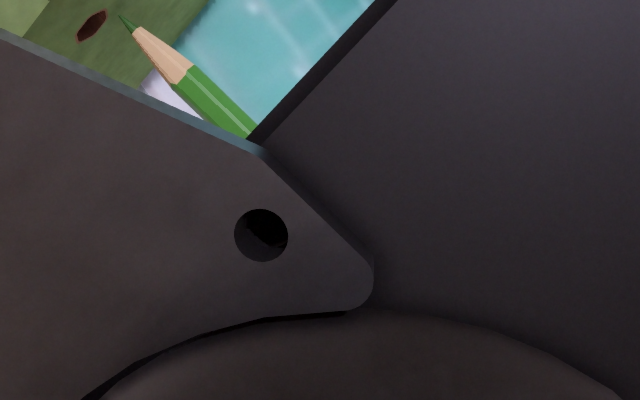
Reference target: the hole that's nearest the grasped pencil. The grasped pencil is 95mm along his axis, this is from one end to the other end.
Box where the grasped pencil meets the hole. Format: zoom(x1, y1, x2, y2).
zoom(30, 0, 240, 210)
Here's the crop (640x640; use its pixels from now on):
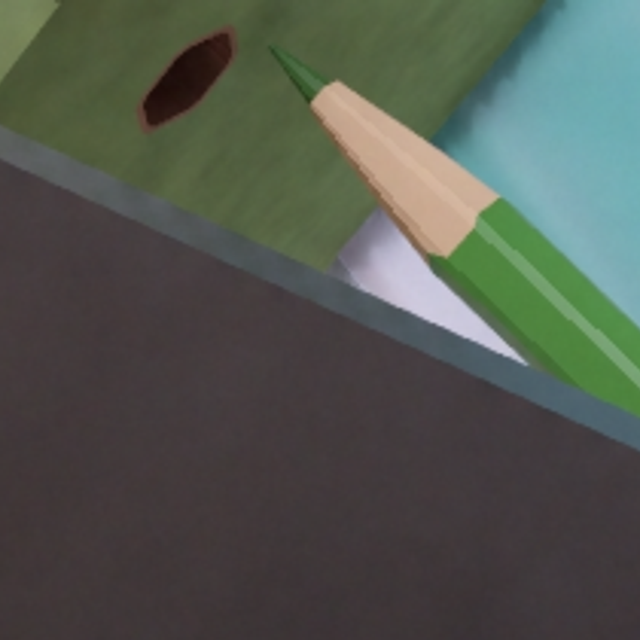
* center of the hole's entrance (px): (188, 79)
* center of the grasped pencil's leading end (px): (271, 45)
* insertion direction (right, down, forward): [-0.73, -0.68, -0.10]
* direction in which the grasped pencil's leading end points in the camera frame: [-0.72, -0.69, -0.08]
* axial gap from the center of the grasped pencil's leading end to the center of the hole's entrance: 2 mm
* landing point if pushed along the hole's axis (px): (251, 26)
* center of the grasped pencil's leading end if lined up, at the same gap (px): (209, 98)
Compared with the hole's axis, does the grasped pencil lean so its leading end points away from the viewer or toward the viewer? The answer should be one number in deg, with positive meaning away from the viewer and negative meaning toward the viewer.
1
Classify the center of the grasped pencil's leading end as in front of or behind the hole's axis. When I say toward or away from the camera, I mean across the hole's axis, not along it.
behind
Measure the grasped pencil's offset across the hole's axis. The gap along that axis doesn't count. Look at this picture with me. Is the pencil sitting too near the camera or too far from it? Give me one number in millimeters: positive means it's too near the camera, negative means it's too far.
-2 mm
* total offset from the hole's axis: 6 mm
